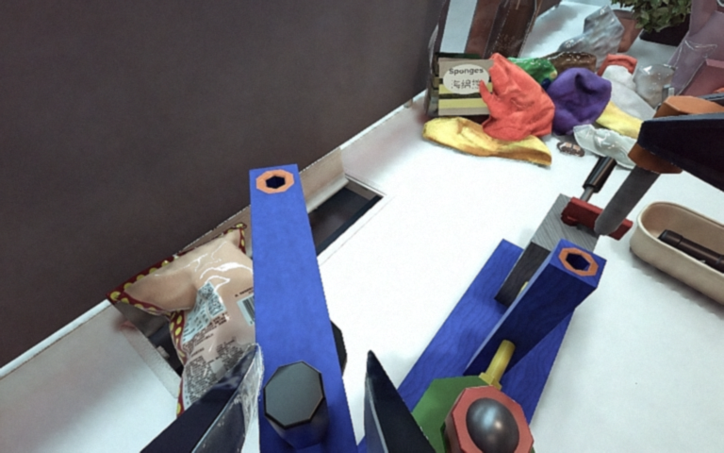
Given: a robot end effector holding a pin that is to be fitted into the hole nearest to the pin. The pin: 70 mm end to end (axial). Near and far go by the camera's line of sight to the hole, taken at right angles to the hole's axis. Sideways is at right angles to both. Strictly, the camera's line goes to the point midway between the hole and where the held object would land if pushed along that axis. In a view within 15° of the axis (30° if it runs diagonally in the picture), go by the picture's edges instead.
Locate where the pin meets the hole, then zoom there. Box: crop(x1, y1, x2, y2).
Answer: crop(540, 170, 660, 290)
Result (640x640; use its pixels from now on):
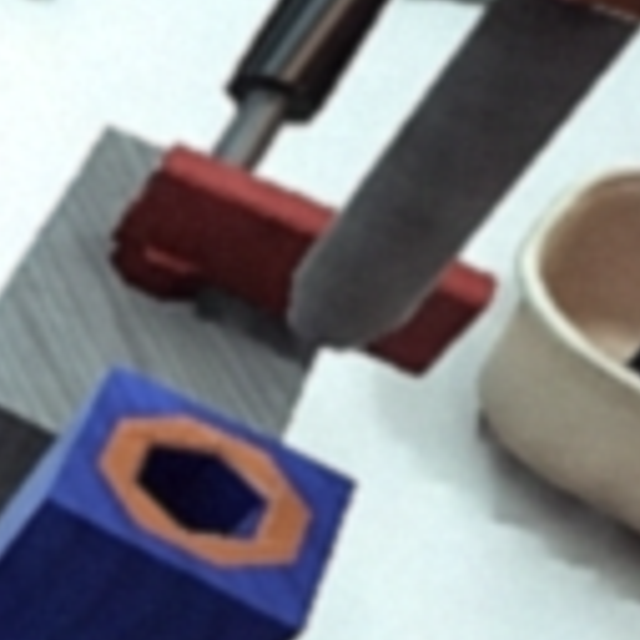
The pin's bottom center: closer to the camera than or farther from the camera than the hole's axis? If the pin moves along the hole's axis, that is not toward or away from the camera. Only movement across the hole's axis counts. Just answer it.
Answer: Farther
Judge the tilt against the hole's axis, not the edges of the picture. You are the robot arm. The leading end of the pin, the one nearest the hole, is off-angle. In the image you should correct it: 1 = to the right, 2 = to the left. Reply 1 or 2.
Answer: 2
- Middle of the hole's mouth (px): (203, 487)
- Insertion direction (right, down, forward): [-0.03, 0.69, 0.73]
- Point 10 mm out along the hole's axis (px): (254, 430)
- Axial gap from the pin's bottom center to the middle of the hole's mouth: 21 mm
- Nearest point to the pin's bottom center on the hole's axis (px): (315, 360)
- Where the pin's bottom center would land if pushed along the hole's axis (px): (212, 458)
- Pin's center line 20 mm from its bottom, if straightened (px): (449, 186)
